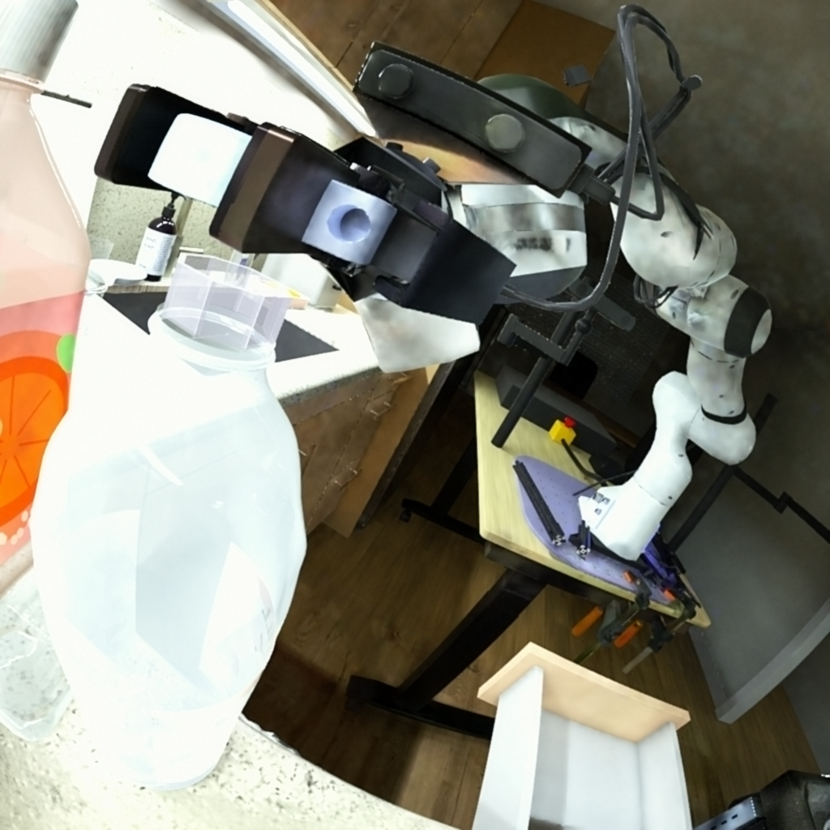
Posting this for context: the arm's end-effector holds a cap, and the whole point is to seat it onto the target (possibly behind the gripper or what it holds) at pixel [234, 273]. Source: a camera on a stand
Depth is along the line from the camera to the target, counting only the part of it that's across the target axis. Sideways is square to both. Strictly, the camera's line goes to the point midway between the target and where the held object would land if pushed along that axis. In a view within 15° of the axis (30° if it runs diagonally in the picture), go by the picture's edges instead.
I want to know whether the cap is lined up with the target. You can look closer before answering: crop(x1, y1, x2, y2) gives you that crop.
crop(40, 80, 360, 400)
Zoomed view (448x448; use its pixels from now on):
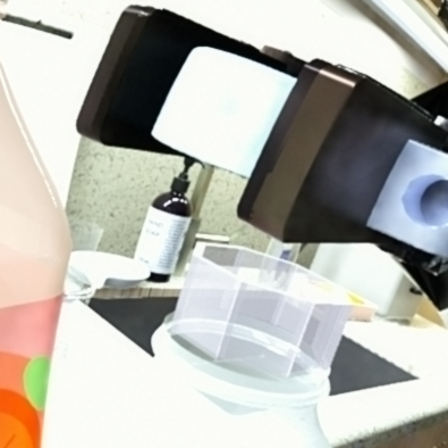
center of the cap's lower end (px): (245, 167)
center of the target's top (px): (272, 271)
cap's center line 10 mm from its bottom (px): (274, 109)
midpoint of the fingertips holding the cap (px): (188, 104)
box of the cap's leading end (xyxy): [151, 133, 337, 207]
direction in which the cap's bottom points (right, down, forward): [-0.49, 0.81, 0.32]
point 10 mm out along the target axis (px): (297, 208)
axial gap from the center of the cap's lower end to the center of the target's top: 13 mm
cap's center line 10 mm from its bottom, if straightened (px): (272, 108)
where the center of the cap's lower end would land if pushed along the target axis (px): (216, 244)

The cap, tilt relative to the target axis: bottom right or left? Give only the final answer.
left

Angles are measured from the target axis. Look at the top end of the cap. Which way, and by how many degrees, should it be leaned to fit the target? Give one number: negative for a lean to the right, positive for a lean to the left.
+2.6°

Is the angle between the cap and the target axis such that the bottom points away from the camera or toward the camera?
away

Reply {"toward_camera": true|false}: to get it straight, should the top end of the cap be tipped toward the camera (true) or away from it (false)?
{"toward_camera": false}

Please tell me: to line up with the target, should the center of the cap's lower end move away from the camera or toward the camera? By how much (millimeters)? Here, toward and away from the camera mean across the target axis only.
toward, 7 mm
